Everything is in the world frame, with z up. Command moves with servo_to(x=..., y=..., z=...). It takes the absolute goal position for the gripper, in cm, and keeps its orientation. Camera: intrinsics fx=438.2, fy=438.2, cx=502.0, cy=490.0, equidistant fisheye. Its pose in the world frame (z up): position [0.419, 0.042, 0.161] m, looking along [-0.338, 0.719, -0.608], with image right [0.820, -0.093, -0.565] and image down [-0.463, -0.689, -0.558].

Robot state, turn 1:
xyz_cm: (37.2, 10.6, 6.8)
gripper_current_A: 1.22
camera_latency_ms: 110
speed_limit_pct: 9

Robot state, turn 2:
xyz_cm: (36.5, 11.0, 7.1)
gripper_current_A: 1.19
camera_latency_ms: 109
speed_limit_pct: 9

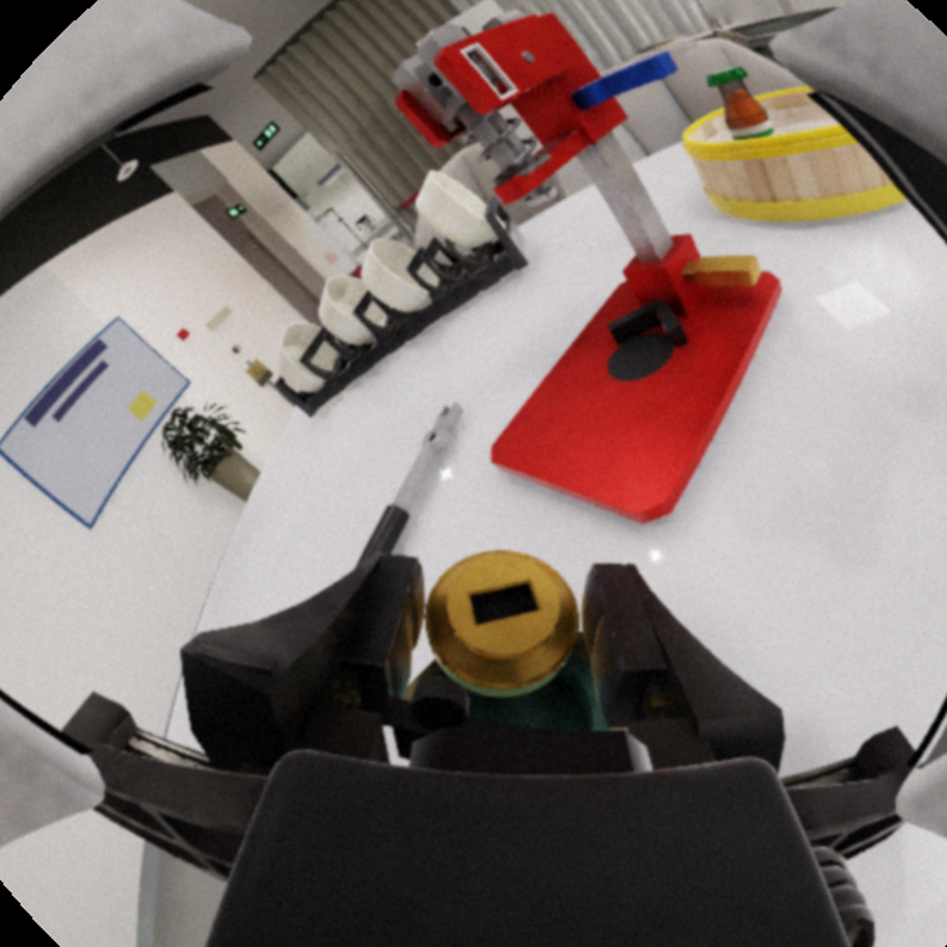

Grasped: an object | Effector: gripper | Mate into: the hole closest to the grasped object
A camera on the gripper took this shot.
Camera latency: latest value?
109 ms
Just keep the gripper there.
servo_to(x=36.5, y=11.0, z=7.1)
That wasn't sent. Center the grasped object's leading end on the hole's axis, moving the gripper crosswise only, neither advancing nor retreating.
servo_to(x=36.5, y=8.3, z=7.1)
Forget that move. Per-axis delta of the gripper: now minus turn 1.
(-0.7, 0.4, 0.3)
